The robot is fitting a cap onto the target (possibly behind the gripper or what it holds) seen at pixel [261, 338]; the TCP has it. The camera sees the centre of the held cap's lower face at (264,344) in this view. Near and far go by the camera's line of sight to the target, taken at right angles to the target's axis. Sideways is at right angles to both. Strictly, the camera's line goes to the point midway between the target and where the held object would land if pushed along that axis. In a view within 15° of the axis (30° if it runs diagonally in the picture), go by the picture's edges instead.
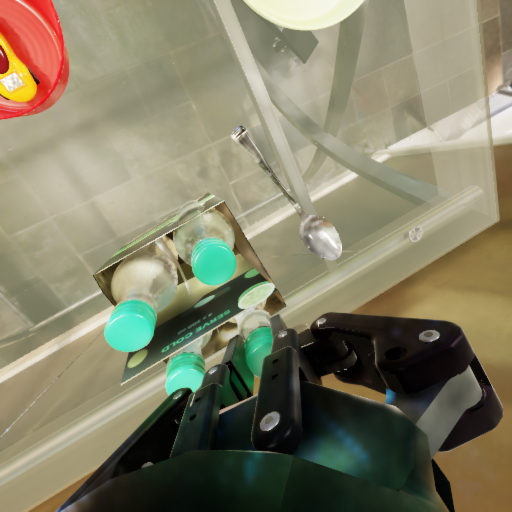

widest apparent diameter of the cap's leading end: 40 px
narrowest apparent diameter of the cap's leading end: 34 px
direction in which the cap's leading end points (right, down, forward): [-0.09, -0.28, 0.96]
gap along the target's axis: 5 mm
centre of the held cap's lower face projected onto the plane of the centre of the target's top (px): (261,339)
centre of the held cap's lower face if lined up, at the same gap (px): (264,343)
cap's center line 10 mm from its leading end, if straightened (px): (268,354)
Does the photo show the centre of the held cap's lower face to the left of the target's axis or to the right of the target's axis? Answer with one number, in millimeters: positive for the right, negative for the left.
0
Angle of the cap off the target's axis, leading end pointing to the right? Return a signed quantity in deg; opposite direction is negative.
9
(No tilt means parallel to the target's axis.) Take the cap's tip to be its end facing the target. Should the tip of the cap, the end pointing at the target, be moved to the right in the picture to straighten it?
No
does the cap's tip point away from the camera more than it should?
yes
